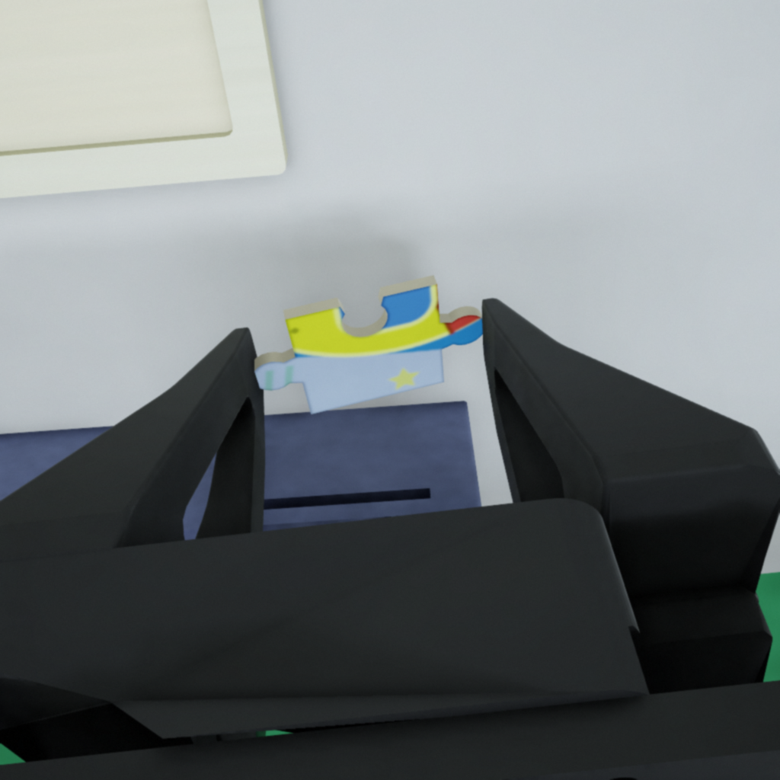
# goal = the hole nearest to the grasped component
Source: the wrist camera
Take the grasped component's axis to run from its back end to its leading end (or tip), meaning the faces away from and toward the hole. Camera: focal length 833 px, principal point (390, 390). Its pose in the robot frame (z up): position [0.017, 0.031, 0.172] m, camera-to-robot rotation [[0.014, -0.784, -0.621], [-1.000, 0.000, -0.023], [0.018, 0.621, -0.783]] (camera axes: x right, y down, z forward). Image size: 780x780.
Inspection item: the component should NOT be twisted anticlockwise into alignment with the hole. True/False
True
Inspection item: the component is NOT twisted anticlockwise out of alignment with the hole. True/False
False
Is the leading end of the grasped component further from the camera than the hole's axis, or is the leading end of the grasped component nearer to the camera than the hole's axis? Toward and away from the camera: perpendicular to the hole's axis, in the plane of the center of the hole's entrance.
Nearer
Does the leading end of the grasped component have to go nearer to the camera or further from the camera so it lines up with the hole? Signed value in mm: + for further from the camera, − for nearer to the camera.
+2
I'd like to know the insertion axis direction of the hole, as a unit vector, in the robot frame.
[-1.00, -0.09, 0.00]
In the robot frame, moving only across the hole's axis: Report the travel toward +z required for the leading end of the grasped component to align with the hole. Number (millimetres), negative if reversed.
-1
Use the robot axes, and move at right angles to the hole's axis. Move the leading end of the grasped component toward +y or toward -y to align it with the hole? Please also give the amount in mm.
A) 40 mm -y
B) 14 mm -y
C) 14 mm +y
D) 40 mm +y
C
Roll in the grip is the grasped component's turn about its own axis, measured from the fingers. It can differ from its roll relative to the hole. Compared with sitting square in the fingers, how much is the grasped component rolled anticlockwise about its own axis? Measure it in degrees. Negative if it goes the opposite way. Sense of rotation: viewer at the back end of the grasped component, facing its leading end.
+9
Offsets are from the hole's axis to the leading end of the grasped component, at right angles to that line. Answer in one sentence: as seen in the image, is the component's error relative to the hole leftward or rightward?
Its error is rightward.
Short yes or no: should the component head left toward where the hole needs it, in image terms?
Yes
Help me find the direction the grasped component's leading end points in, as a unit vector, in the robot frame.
[-0.97, -0.11, -0.21]
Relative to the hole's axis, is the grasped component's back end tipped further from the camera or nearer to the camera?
Nearer
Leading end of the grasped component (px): (376, 393)
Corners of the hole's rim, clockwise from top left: (228, 501), (429, 488), (430, 498), (226, 512)
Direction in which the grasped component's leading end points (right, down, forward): [0.09, 0.63, 0.77]
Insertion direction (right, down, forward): [0.08, 0.78, 0.62]
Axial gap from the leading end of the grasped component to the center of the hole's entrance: 32 mm
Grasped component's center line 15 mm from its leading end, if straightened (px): (370, 335)
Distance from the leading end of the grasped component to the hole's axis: 14 mm
